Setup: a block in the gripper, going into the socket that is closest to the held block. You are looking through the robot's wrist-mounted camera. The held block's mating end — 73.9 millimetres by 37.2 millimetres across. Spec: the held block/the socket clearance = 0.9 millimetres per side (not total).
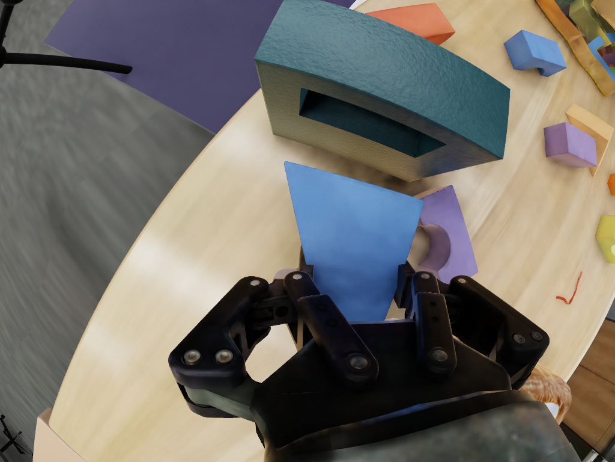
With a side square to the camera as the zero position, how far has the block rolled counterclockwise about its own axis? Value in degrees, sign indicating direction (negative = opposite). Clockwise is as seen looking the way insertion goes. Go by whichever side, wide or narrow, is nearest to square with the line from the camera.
-10.0
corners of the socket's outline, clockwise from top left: [300, 87], [447, 144], [415, 158], [298, 115]
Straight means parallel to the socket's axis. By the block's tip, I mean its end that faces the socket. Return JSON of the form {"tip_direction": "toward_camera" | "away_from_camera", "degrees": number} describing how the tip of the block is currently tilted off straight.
{"tip_direction": "toward_camera", "degrees": 7.8}
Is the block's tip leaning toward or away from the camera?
It's leaning toward the camera.
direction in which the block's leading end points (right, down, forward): [0.25, -0.95, -0.18]
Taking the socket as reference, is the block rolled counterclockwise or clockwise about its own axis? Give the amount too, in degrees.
clockwise, 0.1°
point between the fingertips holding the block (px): [347, 257]
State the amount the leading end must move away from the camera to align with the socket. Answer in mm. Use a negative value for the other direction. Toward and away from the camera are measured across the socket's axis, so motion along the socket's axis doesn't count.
-10.4
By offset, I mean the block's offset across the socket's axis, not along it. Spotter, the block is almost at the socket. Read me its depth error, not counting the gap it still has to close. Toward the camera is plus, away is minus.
-10.4 mm
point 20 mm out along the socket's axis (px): [357, 160]
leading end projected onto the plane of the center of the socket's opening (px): [366, 132]
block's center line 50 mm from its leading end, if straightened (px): [323, 266]
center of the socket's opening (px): [367, 126]
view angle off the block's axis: 87.6°
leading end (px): [351, 179]
